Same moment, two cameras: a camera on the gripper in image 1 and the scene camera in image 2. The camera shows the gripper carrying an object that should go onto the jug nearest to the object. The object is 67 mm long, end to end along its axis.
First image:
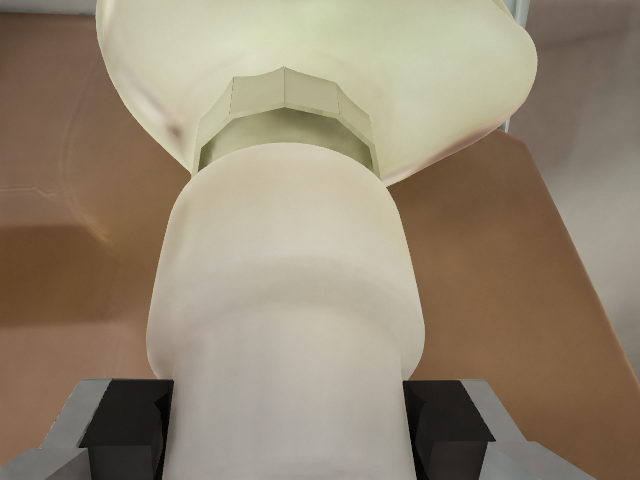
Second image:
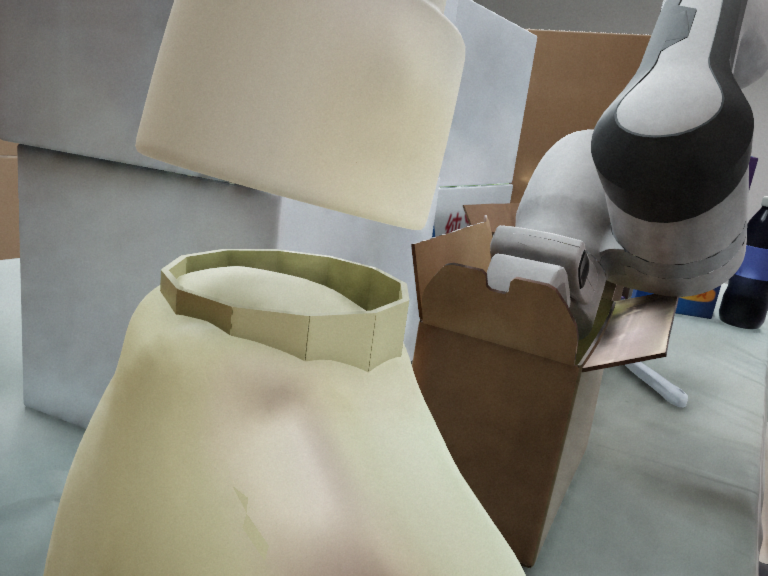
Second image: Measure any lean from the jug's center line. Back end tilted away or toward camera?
away

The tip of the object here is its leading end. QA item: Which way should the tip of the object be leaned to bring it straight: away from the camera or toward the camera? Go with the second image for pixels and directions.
The tip should be leaned 6° away from the camera.

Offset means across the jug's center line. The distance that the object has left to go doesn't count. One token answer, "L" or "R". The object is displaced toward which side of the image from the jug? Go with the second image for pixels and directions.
L

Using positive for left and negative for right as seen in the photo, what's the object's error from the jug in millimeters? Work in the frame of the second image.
+2.8 mm

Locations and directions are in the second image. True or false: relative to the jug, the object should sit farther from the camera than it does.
True

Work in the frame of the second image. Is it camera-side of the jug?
Yes.

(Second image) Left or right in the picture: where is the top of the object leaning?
Right

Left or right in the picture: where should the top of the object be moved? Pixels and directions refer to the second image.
Left

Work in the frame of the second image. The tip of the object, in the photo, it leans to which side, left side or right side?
left
